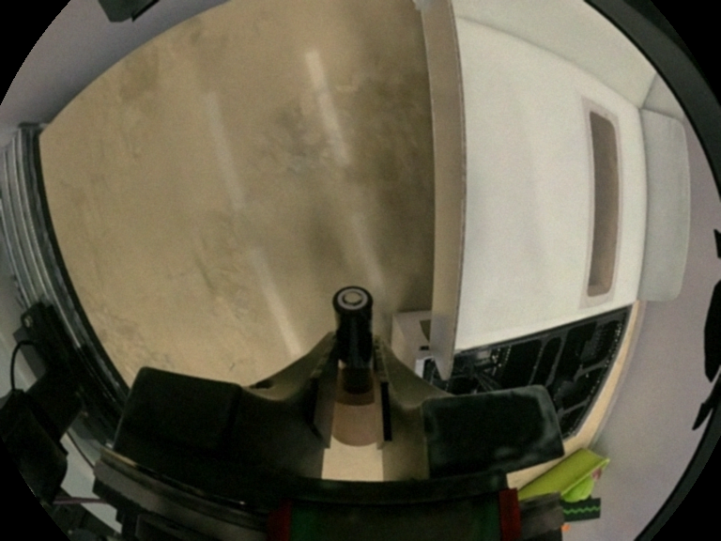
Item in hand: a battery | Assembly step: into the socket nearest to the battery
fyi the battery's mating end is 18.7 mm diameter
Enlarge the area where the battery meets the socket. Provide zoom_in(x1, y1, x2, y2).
zoom_in(240, 230, 430, 420)
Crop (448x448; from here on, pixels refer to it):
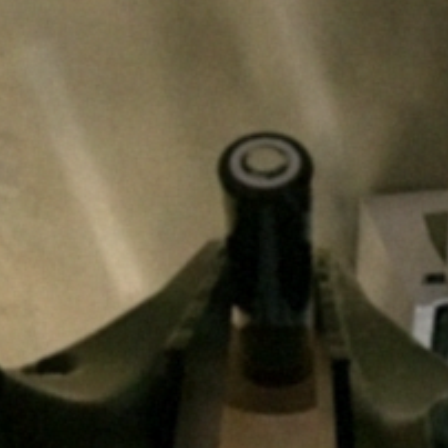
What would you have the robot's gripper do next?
Tilt the battery's rear end 21° farther from the camera, pivoting on its leading end. Then push it straight in.
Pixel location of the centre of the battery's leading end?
(274,341)
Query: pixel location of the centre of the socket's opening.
(275,360)
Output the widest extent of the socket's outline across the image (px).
81 px
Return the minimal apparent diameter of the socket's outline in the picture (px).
52 px
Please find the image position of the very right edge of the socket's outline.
(316,359)
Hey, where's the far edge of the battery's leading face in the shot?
(273,312)
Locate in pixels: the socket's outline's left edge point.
(234,361)
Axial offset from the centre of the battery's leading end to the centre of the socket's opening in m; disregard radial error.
0.006 m
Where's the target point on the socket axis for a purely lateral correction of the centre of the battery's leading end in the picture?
(275,342)
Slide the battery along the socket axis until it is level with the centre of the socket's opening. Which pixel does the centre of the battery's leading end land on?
(274,359)
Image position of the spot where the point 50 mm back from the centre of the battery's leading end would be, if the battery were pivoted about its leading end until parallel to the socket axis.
(270,167)
